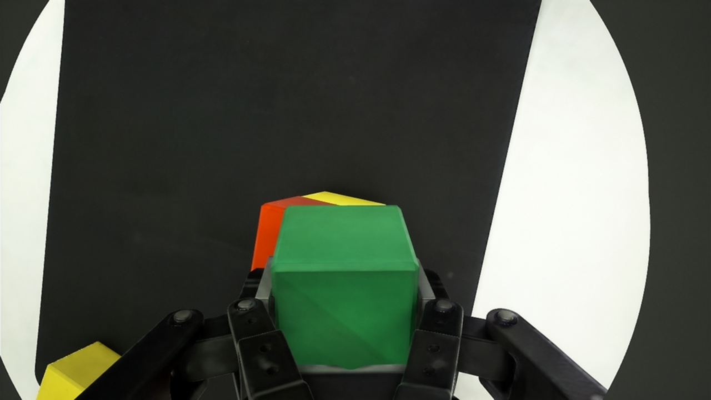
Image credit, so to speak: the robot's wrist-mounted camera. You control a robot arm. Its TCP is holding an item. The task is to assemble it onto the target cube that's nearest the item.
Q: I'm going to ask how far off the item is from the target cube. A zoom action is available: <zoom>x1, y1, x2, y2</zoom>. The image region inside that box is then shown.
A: <zoom>160, 10, 550, 400</zoom>
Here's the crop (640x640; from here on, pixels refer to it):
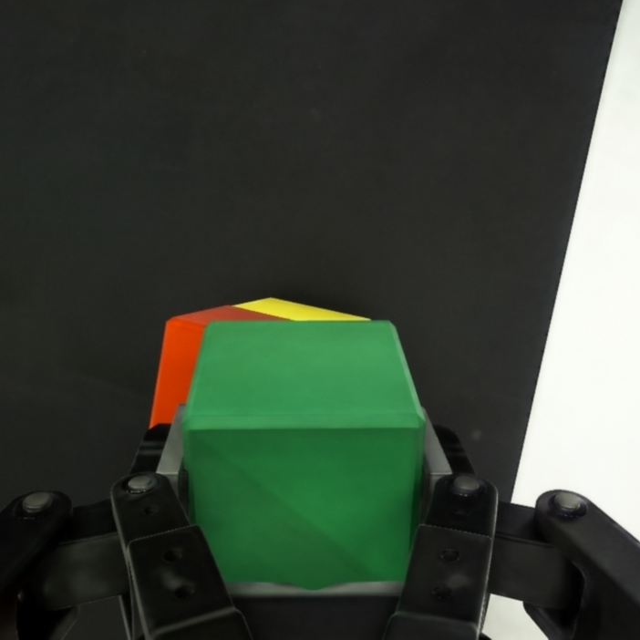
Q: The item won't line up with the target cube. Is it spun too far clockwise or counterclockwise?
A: It's spun 8° too far counterclockwise.
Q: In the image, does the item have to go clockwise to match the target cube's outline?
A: Yes.
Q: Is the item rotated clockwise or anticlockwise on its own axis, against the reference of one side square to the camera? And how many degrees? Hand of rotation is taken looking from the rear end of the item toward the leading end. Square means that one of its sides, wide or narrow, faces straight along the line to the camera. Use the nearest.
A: clockwise, 2°
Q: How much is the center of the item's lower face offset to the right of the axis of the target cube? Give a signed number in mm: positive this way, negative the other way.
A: 29.8
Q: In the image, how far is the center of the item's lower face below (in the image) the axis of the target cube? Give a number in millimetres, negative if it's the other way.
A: -9.1
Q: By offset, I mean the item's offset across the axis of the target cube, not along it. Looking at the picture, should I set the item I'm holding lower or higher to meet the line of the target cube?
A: lower
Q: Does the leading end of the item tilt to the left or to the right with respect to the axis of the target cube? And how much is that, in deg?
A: left, 17°
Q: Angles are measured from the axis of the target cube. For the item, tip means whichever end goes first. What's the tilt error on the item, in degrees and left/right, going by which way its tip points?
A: 17° left
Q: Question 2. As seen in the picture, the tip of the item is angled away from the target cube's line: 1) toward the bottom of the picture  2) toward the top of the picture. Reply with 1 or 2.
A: 2
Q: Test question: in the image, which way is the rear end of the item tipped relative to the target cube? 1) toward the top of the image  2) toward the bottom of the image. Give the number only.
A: 2
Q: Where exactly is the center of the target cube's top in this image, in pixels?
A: (224, 411)
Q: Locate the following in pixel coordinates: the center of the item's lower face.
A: (300, 399)
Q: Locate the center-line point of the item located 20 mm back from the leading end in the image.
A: (301, 440)
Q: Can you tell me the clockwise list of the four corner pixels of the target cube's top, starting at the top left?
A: (165, 318), (312, 354), (283, 506), (142, 464)
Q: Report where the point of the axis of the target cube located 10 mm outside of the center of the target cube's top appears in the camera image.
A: (211, 419)
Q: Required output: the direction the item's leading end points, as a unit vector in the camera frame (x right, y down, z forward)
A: [-0.05, -0.41, 0.91]
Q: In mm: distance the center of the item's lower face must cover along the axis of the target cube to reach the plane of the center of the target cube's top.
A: 17.1 mm
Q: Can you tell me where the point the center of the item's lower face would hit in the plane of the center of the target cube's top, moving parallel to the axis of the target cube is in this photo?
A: (316, 387)
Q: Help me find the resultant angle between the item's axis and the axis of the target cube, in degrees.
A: 26°
